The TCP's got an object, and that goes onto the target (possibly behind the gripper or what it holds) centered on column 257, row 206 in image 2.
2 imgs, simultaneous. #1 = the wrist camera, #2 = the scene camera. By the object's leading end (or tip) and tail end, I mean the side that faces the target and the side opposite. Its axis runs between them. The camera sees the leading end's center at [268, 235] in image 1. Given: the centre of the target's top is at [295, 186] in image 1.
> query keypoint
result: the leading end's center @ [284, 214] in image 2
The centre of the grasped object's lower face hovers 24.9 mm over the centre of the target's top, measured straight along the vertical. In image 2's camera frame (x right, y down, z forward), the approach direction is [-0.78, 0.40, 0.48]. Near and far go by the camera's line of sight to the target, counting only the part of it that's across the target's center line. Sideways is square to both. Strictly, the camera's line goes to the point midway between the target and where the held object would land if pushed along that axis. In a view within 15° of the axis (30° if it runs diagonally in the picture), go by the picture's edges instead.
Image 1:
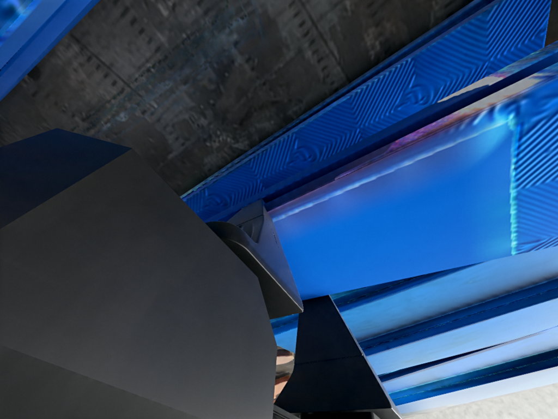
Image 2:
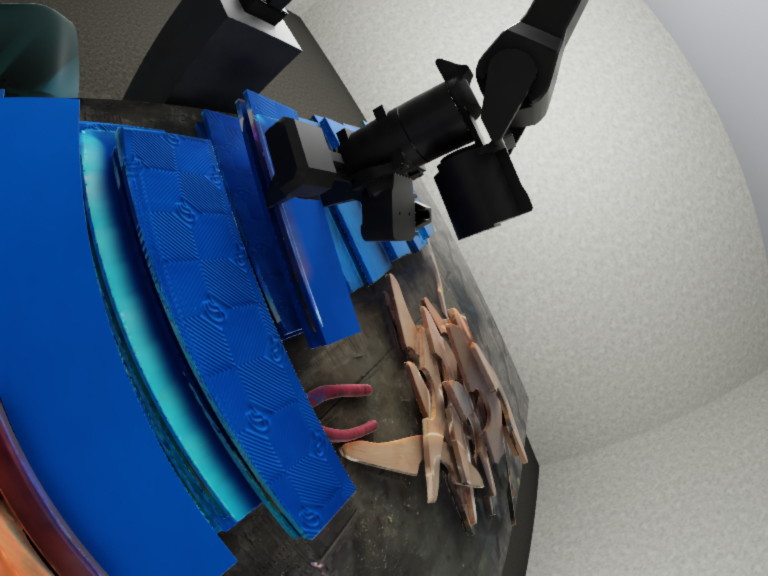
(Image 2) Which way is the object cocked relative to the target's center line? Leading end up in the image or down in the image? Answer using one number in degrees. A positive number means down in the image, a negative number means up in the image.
-6.0
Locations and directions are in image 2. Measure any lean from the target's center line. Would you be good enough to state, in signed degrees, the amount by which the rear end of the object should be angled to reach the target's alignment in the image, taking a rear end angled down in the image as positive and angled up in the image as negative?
-6.0°
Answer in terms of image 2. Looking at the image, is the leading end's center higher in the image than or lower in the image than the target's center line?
lower
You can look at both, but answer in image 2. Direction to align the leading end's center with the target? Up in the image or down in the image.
up
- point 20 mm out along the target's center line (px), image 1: [298, 202]
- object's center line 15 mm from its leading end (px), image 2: [293, 208]
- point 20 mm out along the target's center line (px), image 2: [267, 196]
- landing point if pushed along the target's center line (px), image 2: [270, 226]
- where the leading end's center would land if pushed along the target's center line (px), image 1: [268, 212]
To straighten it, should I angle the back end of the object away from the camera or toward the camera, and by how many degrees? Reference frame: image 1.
Toward the camera, 2.7 degrees
